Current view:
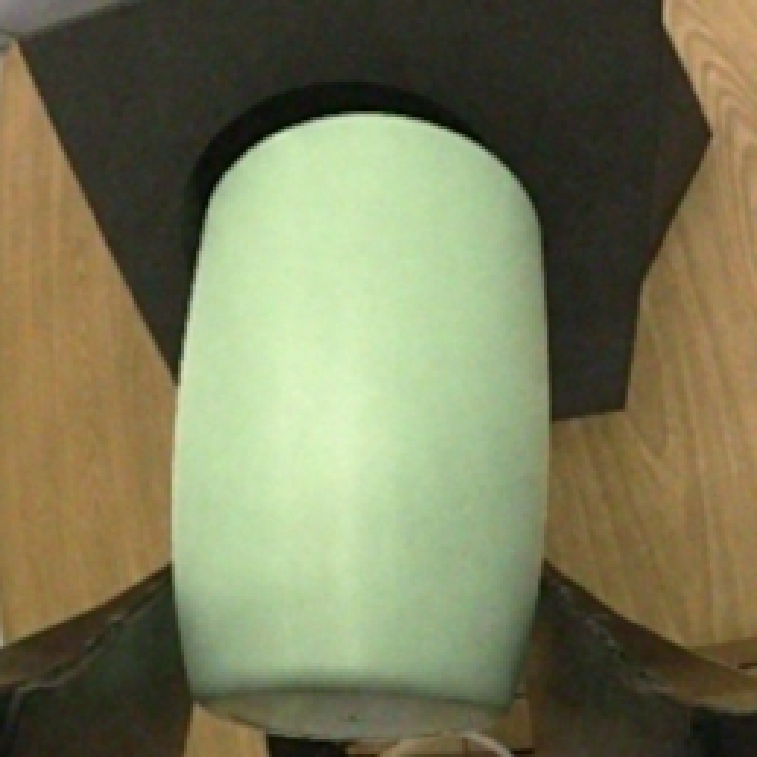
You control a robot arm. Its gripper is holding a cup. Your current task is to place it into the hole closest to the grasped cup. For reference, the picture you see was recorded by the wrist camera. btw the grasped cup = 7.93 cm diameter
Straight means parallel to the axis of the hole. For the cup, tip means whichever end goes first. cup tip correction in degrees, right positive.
-7
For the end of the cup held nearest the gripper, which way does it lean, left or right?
left
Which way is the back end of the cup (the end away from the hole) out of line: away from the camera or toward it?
Away from the camera
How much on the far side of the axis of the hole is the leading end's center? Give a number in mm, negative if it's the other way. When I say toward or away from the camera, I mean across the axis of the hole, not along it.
-1
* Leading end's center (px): (370, 253)
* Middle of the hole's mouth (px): (345, 235)
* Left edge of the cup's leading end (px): (206, 260)
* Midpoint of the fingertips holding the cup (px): (362, 551)
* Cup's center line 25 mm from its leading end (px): (366, 335)
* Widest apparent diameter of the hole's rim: 330 px
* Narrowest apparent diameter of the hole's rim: 273 px
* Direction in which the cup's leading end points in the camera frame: [0.01, -0.88, 0.48]
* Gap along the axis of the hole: 9 mm
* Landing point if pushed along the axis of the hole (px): (368, 231)
